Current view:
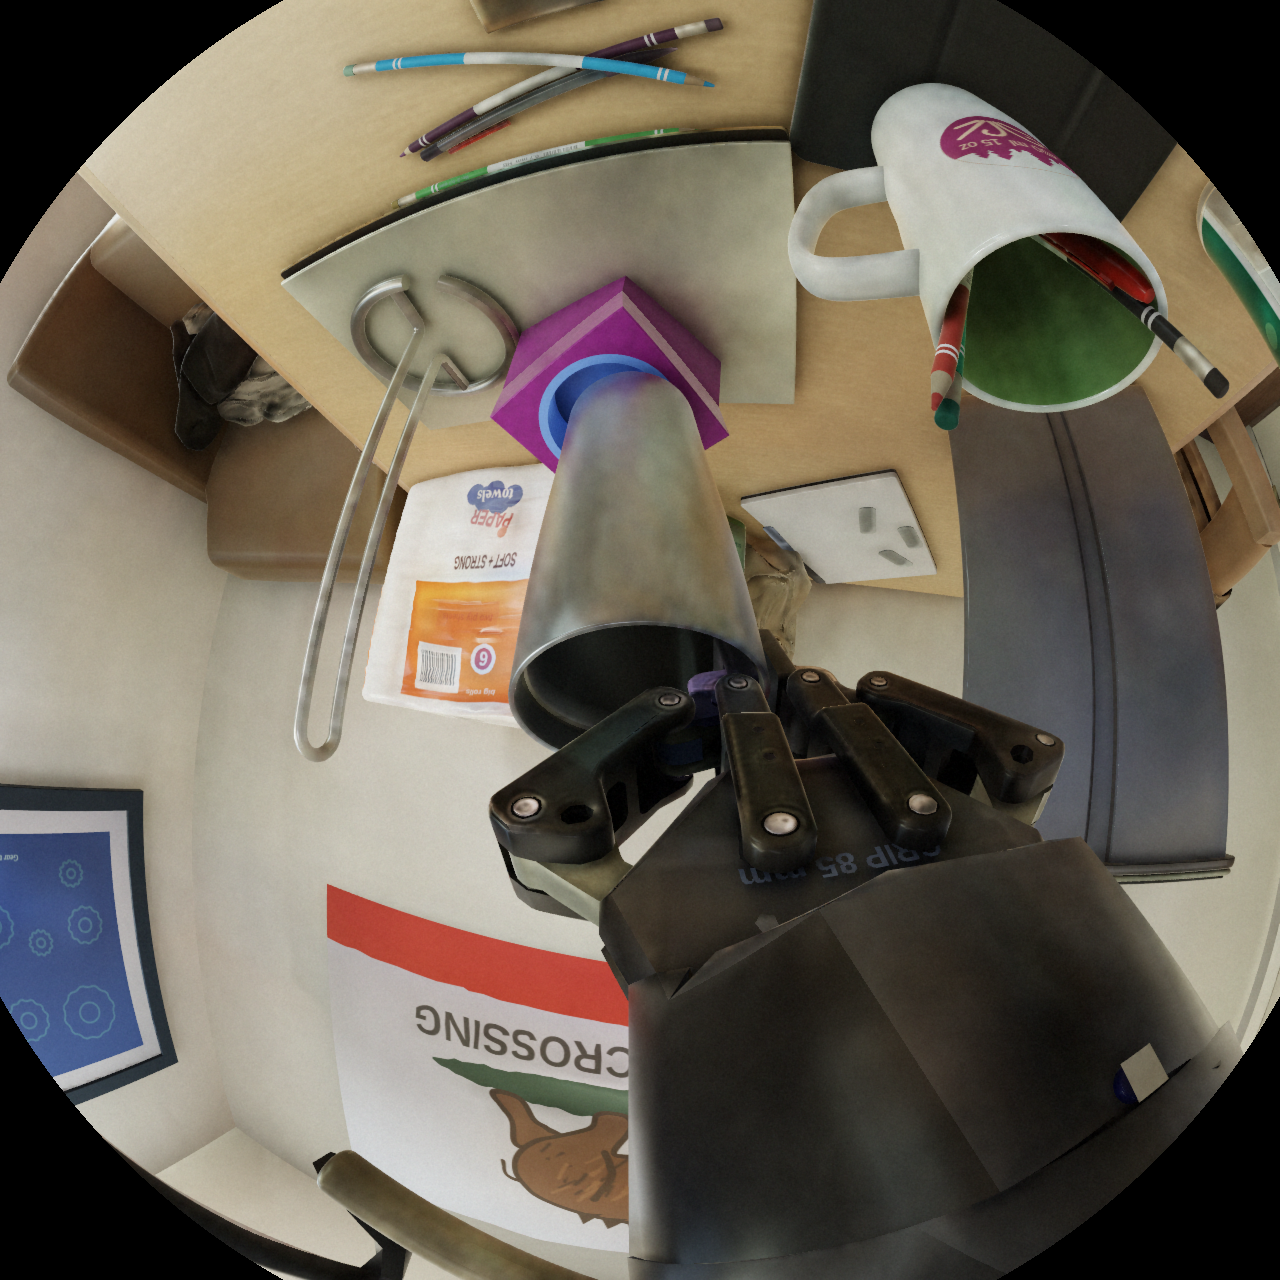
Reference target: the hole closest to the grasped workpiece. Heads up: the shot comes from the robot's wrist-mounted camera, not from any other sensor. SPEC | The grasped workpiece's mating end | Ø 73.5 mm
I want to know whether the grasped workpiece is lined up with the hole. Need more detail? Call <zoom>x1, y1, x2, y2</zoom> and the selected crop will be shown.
<zoom>380, 170, 970, 760</zoom>
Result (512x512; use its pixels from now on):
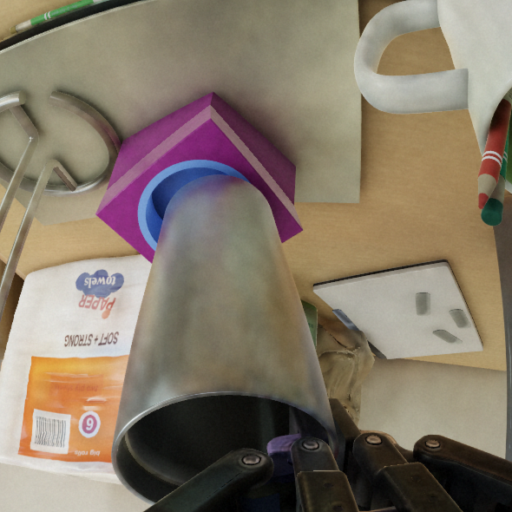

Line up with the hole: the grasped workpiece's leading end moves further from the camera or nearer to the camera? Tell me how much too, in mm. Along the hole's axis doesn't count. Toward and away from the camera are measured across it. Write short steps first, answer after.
Leading end at [218, 223], hole at [199, 216]
Gap along the axis ≈ 11.4 mm
Pushed straight in, it lands at [218, 216]
Its miss has a component of 0.1 px further from the camera
Scale that way ≈ 1.26 px/mm
Offset = 0.1 / 1.26 = 0.1 mm
Answer: Nearer, 0.1 mm

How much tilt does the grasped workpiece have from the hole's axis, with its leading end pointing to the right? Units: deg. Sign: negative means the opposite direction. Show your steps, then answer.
Leading end at [218, 223]
50 mm back along its center line: [219, 260]
If it were straight, that would be at [220, 263]
The difference has a component of 0.7 px to the left
At about 1.74 px/mm, that's 0.7 / 1.74 = 0.4 mm
Its tail end leans asin(0.4 / 50) = 0° that way
Answer: 0

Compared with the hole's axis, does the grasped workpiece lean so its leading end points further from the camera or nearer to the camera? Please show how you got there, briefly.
If it were straight, the grasped workpiece would be seen about 28° from end-on
It's seen about 25° from end-on
Its tail end leans 28 - 25 = 3° nearer to the camera, so its leading end points further from the camera
Answer: Further
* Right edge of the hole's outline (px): [253, 216]
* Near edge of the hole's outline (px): [198, 167]
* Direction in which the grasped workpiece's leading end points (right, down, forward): [-0.03, -0.76, 0.65]
